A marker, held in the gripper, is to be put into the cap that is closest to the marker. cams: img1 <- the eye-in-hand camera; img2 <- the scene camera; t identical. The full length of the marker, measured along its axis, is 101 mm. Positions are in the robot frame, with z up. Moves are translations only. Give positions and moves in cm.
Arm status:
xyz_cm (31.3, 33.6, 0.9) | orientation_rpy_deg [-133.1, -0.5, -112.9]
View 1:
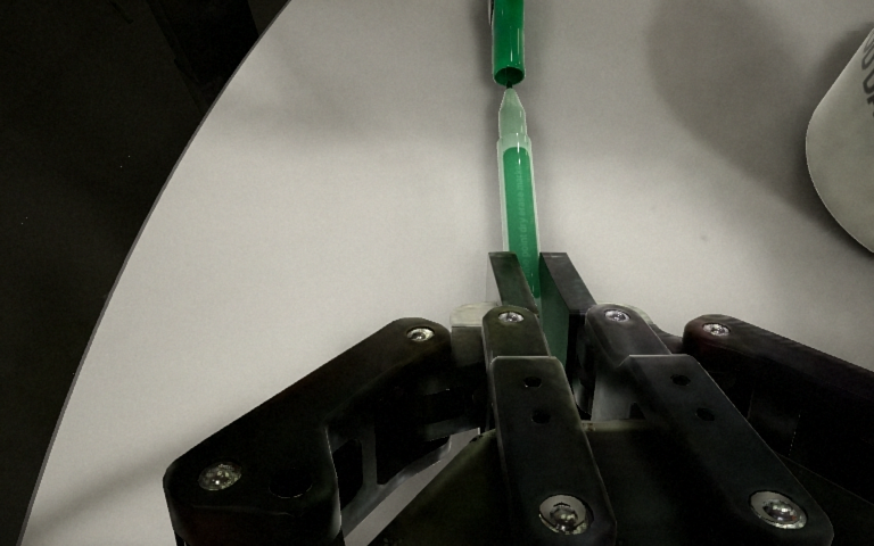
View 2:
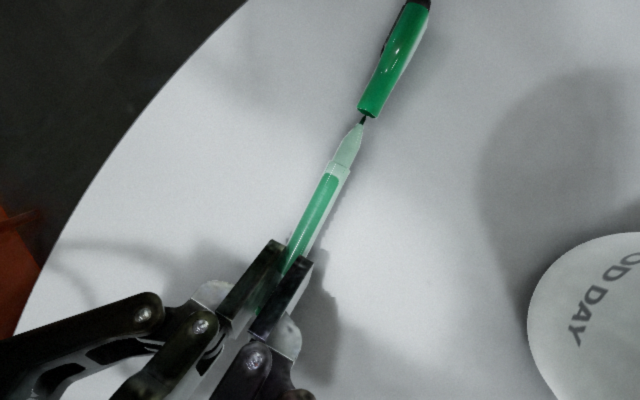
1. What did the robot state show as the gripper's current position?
(31.3, 33.6, 0.9)
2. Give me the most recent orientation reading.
[-133.1, -0.5, -112.9]
